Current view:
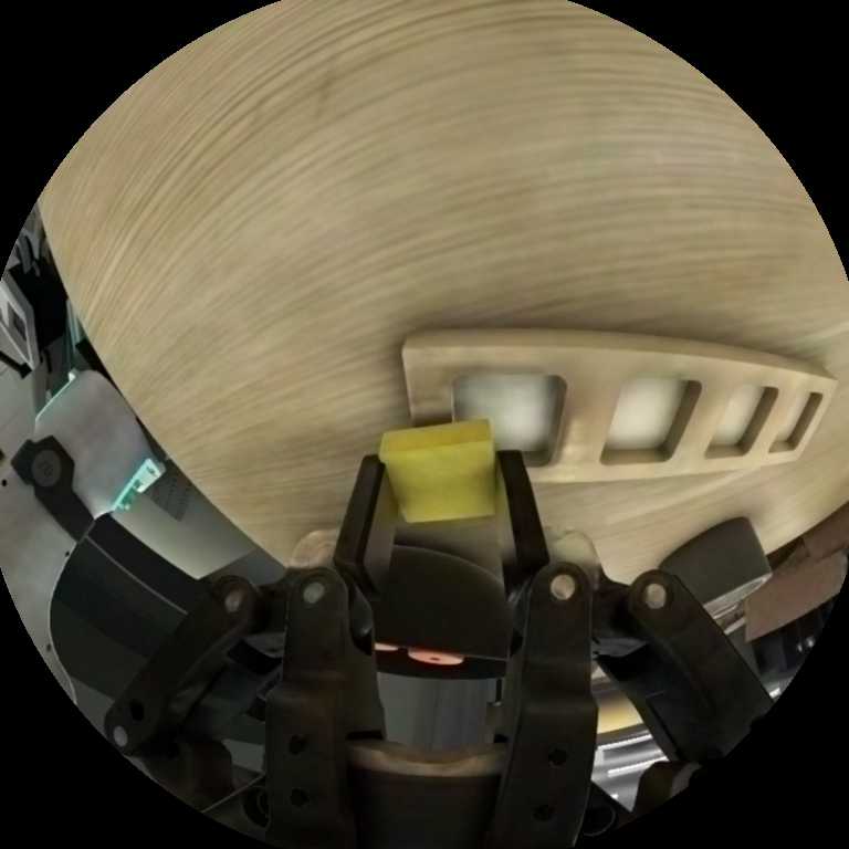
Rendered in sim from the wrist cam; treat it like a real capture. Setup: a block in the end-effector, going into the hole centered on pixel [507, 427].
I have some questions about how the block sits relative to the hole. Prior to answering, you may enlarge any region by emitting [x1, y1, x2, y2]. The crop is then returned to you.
[230, 230, 640, 640]
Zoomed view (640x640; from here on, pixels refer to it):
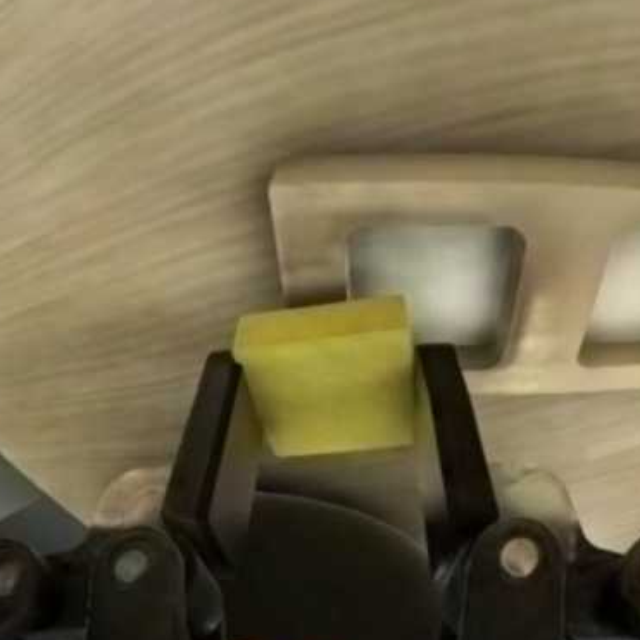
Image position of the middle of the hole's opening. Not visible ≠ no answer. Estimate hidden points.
(432, 307)
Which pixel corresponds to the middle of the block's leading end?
(334, 364)
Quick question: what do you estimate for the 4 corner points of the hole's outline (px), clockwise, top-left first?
(342, 227), (529, 227), (499, 371), (350, 372)
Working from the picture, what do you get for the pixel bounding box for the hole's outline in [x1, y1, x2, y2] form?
[342, 227, 529, 372]
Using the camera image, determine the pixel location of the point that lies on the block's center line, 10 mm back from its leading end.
(334, 401)
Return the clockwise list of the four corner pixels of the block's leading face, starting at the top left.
(239, 313), (404, 290), (414, 405), (278, 420)
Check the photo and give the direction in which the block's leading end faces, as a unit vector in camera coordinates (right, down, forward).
[0.05, -0.60, 0.80]
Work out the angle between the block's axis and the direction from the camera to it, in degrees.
44°
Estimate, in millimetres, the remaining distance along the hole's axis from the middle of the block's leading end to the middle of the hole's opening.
6.6 mm
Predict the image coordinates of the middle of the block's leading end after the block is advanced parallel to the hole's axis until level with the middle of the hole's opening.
(336, 341)
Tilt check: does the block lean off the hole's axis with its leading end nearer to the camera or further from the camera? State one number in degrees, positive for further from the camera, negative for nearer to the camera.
1
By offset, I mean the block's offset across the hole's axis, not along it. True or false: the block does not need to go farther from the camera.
True
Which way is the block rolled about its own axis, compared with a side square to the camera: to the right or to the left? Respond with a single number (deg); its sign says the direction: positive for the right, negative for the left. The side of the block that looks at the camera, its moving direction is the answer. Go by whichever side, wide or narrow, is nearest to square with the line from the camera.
-10
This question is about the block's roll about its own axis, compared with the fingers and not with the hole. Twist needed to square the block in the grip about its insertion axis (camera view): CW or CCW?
CW
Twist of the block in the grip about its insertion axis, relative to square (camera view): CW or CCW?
CCW
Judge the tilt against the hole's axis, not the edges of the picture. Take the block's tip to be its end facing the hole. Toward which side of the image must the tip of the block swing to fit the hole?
Right
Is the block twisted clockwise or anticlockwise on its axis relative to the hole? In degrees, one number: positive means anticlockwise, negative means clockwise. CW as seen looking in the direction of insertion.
6
